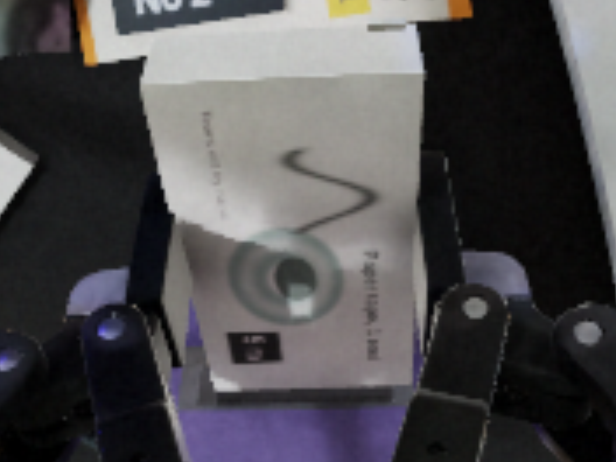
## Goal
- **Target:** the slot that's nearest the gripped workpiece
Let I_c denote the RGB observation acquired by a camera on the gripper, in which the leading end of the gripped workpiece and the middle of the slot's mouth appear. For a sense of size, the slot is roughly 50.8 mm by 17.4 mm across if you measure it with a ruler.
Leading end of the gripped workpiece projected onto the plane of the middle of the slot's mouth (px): (314, 379)
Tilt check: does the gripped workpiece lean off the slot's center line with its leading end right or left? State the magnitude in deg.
Left, 1°
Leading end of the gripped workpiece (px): (313, 363)
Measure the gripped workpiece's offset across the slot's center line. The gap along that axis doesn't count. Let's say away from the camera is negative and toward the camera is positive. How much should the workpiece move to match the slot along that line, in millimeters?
-1.8 mm
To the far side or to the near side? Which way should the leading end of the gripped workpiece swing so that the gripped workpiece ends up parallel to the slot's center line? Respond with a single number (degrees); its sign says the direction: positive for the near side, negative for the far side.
-1
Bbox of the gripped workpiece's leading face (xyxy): [215, 335, 412, 391]
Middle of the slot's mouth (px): (295, 375)
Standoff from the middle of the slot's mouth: 7.1 mm
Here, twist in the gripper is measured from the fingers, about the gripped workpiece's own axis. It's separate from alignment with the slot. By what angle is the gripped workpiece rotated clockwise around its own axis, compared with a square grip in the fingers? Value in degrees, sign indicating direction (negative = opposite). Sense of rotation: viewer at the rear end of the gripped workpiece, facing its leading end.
0
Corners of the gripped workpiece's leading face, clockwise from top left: (219, 341), (407, 335), (412, 385), (215, 391)
